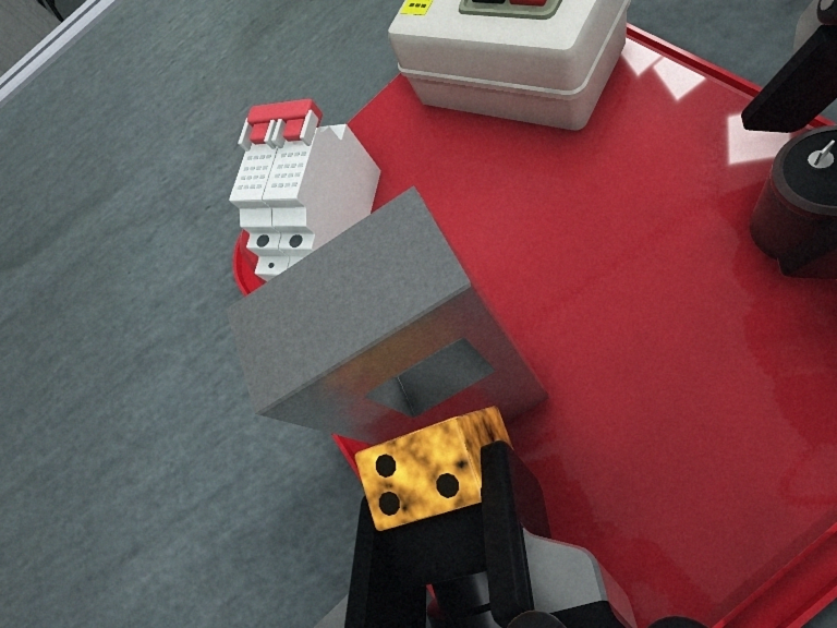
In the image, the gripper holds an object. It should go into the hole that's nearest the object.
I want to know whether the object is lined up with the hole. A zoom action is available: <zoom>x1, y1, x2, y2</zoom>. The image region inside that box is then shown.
<zoom>150, 208, 570, 628</zoom>
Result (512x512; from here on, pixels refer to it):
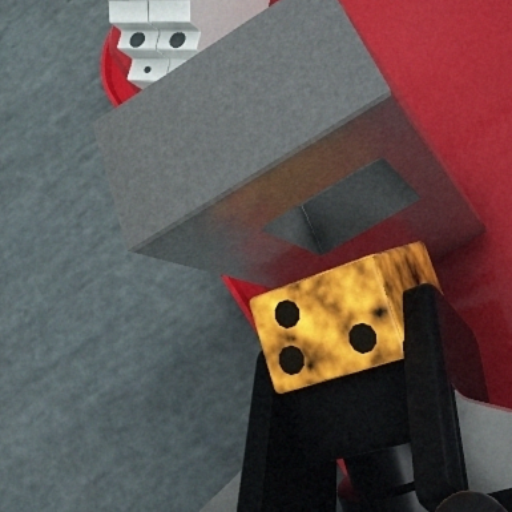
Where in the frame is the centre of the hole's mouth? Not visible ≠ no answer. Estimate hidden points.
(347, 212)
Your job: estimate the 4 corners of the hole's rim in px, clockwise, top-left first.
(257, 228), (381, 155), (422, 198), (321, 256)
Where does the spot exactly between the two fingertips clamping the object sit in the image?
(364, 336)
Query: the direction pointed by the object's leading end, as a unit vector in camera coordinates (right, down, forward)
[-0.32, -0.92, 0.24]
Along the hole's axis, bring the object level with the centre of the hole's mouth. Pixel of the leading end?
(320, 221)
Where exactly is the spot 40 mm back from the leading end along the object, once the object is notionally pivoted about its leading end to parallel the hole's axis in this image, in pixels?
(433, 467)
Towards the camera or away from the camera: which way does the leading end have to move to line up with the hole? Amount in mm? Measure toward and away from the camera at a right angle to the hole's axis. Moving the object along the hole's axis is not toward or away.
Away, 1.8 mm
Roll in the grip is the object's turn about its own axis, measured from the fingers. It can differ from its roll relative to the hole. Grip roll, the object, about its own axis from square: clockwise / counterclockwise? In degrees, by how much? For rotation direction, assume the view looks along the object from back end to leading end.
Clockwise, 0.3°
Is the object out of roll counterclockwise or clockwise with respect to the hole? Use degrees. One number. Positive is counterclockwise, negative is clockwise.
8.8
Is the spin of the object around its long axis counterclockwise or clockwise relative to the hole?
Counterclockwise
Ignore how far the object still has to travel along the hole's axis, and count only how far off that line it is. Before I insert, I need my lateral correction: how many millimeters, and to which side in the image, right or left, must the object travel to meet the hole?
6.2 mm, right
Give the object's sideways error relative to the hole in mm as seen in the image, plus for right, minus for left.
-6.2 mm
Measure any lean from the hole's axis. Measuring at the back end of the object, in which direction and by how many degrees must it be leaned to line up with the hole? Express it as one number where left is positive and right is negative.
-6.4°
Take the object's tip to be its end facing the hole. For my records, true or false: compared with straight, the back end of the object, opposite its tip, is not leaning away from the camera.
False
